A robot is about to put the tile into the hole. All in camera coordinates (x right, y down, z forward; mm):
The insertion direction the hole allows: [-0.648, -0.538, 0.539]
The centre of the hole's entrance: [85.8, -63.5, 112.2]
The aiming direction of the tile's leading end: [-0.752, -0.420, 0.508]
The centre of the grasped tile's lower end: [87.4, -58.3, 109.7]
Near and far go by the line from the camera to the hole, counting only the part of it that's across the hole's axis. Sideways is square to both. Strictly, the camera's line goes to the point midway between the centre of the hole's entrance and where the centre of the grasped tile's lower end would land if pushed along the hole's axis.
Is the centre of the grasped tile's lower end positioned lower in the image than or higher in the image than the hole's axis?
lower
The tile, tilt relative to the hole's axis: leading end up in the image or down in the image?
down
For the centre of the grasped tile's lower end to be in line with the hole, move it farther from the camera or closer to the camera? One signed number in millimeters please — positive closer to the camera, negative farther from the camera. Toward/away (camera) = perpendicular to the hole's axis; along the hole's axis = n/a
-1.9
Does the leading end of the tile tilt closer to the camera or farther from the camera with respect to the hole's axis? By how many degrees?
7° closer
